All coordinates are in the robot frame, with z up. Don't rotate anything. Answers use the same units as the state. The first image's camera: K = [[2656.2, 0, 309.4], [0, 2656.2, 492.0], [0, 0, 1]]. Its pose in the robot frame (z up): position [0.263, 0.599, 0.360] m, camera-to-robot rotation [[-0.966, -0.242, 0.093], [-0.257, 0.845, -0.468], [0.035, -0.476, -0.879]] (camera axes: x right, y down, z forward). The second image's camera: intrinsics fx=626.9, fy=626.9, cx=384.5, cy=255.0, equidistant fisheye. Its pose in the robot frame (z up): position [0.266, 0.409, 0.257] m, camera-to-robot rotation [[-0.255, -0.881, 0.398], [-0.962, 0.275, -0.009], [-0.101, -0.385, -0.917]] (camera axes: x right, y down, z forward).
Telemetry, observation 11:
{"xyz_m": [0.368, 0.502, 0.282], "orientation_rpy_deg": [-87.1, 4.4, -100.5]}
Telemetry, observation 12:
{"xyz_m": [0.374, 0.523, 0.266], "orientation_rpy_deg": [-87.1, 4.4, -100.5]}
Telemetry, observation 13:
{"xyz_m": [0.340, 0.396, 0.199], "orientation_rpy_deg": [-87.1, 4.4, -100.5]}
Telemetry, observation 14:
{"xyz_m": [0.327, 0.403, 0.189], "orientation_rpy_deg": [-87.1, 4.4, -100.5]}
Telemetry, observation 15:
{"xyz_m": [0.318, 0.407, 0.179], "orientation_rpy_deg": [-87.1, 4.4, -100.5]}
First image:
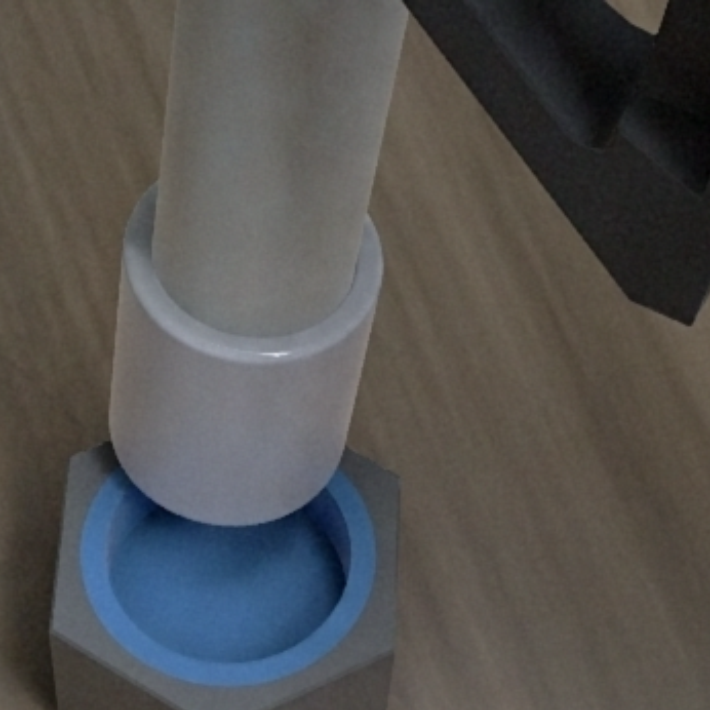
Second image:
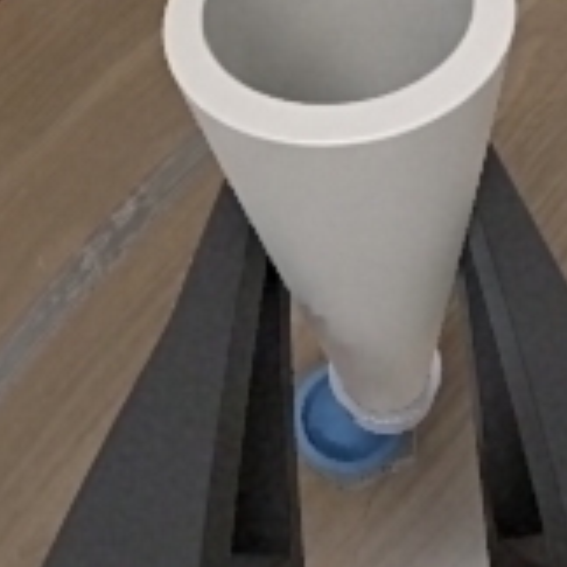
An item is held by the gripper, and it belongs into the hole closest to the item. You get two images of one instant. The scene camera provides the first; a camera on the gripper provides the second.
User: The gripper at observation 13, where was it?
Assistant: [0.340, 0.396, 0.199]
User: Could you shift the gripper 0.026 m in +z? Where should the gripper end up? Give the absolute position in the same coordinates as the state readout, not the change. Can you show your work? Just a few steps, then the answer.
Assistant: Now at [0.318, 0.407, 0.179]
Move by [0.000, 0.000, 0.026]
x: 0.318 + 0.000 = 0.318
y: 0.407 + 0.000 = 0.407
z: 0.179 + 0.026 = 0.205
So: [0.318, 0.407, 0.205]
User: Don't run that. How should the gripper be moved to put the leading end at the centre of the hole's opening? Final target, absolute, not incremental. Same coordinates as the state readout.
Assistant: [0.313, 0.424, 0.175]
